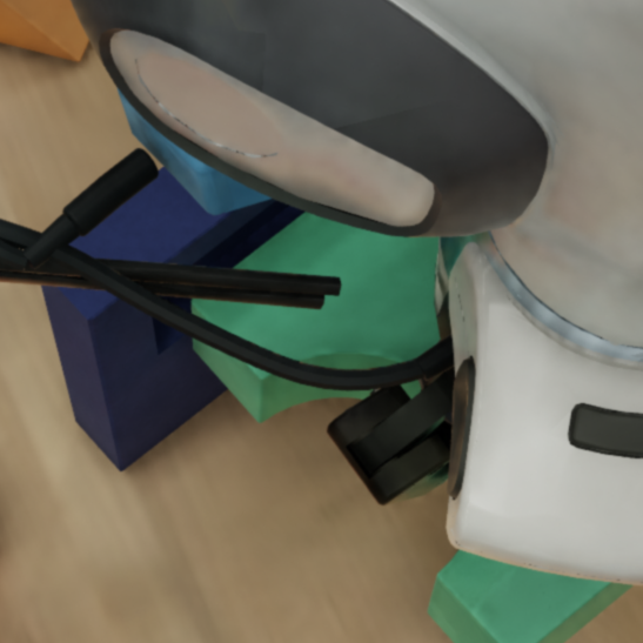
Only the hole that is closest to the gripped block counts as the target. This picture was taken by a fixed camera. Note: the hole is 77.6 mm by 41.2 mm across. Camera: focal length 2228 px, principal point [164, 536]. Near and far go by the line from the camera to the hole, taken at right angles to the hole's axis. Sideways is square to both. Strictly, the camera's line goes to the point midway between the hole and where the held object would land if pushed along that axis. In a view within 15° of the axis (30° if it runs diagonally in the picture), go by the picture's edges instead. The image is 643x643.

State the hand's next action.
Swing the gripped block's rear end 2.3° to the near side, pivoting on its leading end. Shift the gripped block 6.9 mm left and 14.4 mm to the near side. Then push it straight in.

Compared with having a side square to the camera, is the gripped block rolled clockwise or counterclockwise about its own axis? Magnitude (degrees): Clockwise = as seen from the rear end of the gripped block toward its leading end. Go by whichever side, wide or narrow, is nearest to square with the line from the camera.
clockwise, 17.7°

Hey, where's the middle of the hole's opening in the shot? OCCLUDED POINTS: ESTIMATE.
[248, 254]

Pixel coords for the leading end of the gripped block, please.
[279, 254]

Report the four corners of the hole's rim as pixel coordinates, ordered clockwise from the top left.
[148, 297], [343, 149], [341, 213], [158, 355]

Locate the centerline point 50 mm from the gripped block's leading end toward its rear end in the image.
[381, 365]

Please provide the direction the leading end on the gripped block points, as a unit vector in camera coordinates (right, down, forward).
[-0.63, -0.73, 0.27]

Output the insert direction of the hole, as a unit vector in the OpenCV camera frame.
[-0.63, -0.71, 0.31]

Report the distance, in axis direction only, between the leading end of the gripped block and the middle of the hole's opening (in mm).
1.7 mm

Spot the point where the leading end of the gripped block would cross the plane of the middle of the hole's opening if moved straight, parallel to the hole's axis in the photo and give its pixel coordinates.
[276, 251]

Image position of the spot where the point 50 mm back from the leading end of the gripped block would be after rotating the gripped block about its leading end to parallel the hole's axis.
[382, 361]
